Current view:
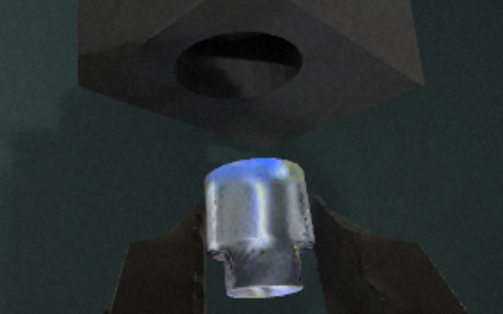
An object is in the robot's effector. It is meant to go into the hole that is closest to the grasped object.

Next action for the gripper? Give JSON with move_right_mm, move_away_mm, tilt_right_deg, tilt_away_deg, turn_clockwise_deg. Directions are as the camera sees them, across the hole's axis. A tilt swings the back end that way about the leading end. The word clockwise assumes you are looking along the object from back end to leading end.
{"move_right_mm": -1.4, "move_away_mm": -9.5, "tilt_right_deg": -1, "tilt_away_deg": 3, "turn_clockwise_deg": 0}
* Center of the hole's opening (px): (238, 68)
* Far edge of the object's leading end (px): (254, 192)
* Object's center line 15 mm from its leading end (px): (260, 239)
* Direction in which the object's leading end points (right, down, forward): [-0.08, -0.95, 0.31]
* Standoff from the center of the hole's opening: 21.0 mm
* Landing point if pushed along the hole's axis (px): (245, 88)
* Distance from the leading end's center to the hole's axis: 9.6 mm
